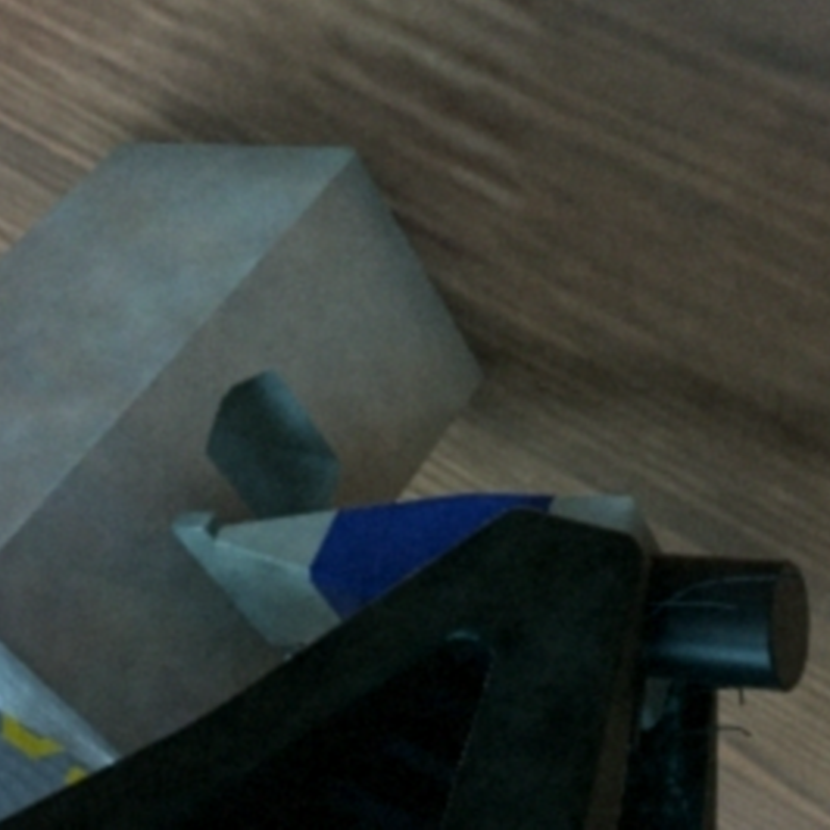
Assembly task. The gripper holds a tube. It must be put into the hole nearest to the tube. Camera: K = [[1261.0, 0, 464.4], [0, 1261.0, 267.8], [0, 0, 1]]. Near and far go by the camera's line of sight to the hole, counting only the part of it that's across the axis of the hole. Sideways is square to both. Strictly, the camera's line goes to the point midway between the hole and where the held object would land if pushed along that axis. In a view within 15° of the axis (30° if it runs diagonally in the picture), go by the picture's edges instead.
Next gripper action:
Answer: Tilt the tube's tail end 11° toward the bottom of the picture and 5° nearer to the camera, pivoting on its leading end. Move the tube 14.6 mm toward the top of the picture and 3.2 mm further from the camera. Then push it straight in.
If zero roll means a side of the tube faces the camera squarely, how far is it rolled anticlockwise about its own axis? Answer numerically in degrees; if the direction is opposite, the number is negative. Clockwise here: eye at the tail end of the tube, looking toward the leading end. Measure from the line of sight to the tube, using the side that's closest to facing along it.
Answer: -32
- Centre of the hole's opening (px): (277,458)
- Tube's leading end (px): (226,580)
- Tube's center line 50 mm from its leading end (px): (639,613)
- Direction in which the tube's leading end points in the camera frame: [-0.85, 0.07, 0.53]
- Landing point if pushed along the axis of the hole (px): (213,575)
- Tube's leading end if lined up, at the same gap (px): (290,462)
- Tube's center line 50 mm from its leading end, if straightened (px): (593,722)
